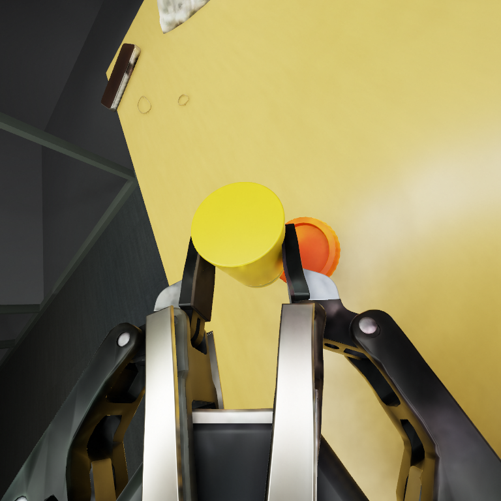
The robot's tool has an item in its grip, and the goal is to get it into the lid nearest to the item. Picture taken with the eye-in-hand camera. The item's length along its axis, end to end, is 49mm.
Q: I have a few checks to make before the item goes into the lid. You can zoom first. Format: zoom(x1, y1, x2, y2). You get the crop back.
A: zoom(120, 100, 380, 360)
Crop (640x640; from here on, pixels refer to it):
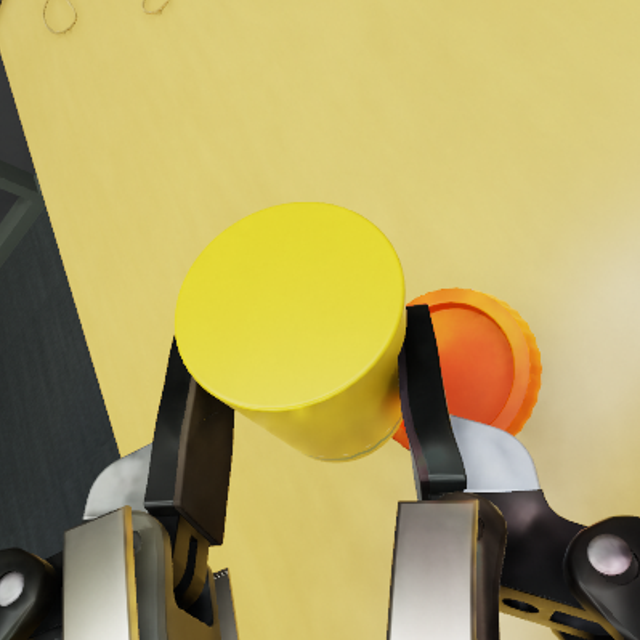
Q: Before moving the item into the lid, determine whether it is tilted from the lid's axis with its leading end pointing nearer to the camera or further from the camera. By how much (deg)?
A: Further, 17 degrees
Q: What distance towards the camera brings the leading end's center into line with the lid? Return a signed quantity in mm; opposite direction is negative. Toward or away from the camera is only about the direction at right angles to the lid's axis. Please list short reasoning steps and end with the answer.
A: Leading end at [339, 395], lid at [442, 371]
Gap along the axis ≈ 28.1 mm
Pushed straight in, it lands at [393, 407]
Its miss has a component of 36.4 px further from the camera
Scale that way ≈ 3.19 px/mm
Offset = 36.4 / 3.19 = 11.4 mm
So: 11.4
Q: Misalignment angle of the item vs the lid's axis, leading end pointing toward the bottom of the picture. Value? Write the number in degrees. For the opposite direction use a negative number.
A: 19
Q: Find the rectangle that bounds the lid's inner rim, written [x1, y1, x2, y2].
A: [380, 302, 512, 442]
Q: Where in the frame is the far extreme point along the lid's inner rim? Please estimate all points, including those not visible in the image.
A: [383, 355]
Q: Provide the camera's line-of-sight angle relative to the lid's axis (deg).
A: 25 degrees
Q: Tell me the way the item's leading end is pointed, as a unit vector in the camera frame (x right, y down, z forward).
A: [0.23, 0.39, 0.89]
